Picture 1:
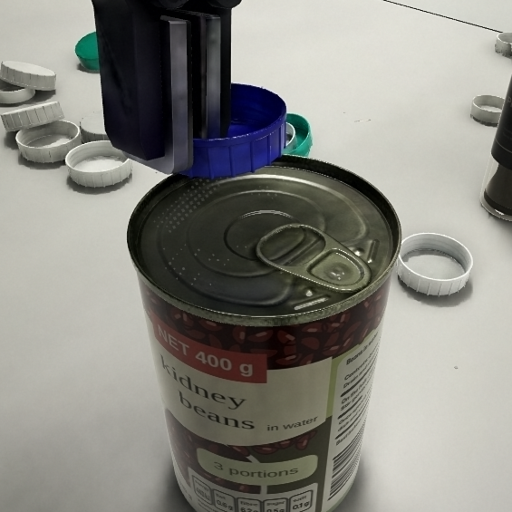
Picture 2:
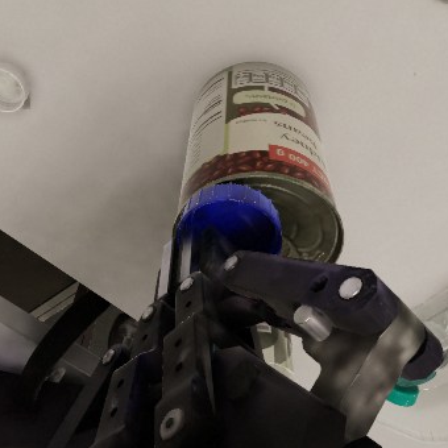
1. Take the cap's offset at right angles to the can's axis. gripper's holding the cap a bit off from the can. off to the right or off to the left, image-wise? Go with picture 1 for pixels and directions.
to the left
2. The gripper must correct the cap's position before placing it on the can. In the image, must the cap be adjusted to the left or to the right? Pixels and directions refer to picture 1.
To the right
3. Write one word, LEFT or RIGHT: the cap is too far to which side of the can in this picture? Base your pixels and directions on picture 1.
LEFT
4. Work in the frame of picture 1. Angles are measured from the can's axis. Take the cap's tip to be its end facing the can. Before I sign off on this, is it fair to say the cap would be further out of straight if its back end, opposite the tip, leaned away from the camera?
Yes
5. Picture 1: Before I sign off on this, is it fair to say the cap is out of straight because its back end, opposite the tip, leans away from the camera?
Yes
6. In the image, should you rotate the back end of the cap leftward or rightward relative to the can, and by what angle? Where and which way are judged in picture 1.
Rightward, 2.2°
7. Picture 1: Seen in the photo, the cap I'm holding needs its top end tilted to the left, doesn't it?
No
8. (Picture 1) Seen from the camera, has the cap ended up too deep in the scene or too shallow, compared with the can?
Too deep
